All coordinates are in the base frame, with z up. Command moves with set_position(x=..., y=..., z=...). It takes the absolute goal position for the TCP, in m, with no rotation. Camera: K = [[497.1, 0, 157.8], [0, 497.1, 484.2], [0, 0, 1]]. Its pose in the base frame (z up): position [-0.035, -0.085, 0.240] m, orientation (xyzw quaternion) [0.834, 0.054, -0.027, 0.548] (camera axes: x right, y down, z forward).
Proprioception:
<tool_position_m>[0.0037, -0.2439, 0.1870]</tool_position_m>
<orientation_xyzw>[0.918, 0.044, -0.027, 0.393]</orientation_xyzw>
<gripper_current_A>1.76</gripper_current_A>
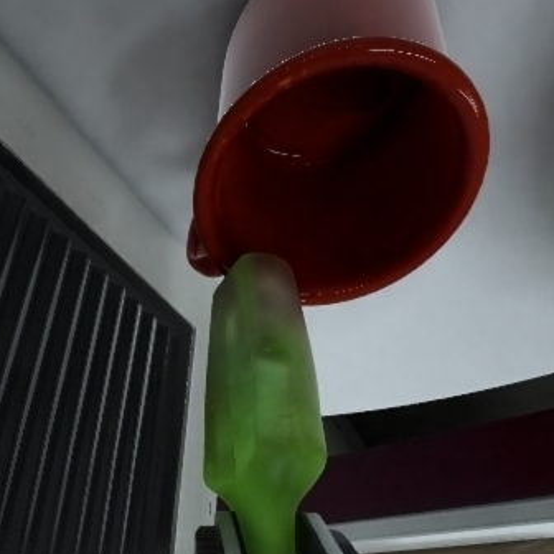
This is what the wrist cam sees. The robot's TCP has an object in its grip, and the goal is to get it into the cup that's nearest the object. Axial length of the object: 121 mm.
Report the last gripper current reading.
1.76 A
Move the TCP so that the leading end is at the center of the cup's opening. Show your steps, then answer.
Now at [0.0037, -0.2439, 0.1870]
Move by [0.0187, 0.0316, -0.0042]
x: 0.0037 + 0.0187 = 0.0224
y: -0.2439 + 0.0316 = -0.2123
z: 0.1870 - 0.0042 = 0.1828
Answer: set_position(x=0.0224, y=-0.2123, z=0.1828)
